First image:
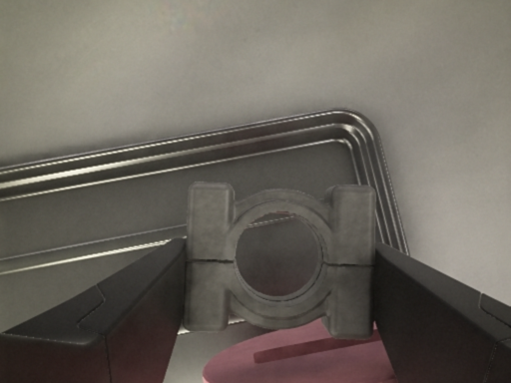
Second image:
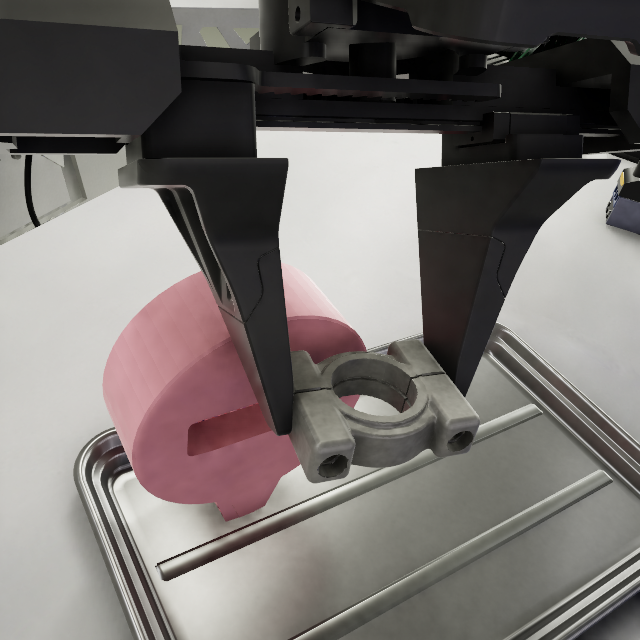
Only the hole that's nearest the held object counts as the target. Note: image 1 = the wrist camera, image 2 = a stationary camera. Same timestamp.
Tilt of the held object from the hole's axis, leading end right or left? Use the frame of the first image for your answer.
left

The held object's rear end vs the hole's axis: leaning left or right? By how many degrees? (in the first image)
12° right

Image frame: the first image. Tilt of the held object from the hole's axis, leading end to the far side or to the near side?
far side

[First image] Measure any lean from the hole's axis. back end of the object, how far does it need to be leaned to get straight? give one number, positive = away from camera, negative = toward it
+5°

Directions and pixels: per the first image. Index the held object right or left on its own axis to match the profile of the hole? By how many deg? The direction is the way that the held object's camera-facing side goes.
1° right

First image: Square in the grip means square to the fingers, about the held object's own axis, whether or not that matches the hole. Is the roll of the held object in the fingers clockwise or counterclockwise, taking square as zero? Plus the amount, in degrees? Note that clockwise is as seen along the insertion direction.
0°

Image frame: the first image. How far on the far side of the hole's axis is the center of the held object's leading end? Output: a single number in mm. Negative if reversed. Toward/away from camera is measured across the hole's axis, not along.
-34.7

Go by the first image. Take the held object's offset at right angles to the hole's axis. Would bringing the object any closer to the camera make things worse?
Yes

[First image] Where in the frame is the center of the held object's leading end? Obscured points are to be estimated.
(277, 331)

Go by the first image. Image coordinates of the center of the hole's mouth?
(327, 344)

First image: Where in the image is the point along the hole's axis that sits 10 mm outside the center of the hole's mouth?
(321, 314)

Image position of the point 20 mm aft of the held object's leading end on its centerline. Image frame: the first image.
(279, 255)

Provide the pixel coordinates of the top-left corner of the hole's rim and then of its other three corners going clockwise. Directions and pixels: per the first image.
(252, 352), (389, 326), (409, 335), (254, 364)

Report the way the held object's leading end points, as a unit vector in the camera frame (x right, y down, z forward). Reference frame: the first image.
[-0.04, 1.00, -0.07]

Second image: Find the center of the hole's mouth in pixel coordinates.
(260, 418)

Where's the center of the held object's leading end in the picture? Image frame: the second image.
(343, 360)

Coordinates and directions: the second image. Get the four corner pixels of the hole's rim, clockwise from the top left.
(188, 424), (329, 380), (321, 413), (186, 459)

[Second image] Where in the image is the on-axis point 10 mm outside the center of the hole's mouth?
(274, 440)

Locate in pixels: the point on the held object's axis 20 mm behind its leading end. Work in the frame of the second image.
(369, 404)

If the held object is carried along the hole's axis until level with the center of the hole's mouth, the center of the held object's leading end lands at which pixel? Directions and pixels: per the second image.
(322, 333)
